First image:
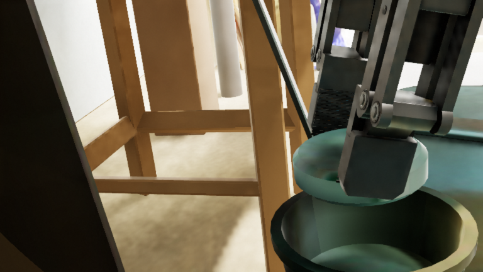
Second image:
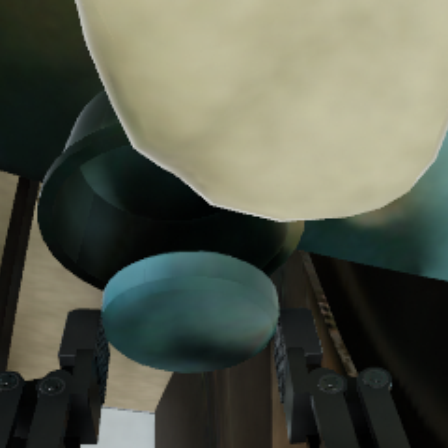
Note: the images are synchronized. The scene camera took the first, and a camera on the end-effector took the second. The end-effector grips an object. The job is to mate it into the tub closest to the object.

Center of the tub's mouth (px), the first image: (369, 221)
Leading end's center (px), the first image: (359, 177)
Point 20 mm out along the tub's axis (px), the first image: (368, 171)
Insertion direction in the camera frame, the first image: [0.10, 0.93, 0.35]
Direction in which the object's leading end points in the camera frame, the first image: [0.12, 0.93, 0.34]
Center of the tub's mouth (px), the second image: (170, 227)
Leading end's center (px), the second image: (190, 298)
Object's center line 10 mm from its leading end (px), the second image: (190, 331)
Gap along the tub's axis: 20.2 mm
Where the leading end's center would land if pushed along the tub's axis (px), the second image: (189, 237)
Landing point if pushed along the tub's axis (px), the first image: (361, 229)
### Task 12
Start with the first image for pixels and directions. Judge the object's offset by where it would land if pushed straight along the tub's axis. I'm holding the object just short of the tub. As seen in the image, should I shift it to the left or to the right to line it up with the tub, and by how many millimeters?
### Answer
To the right, 2.9 mm
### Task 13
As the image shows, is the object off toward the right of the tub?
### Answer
No
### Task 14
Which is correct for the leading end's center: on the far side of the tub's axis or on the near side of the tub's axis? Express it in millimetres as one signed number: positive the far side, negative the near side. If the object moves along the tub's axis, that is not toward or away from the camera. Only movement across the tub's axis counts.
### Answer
-5.8
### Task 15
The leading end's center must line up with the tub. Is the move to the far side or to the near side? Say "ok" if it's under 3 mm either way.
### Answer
Far side
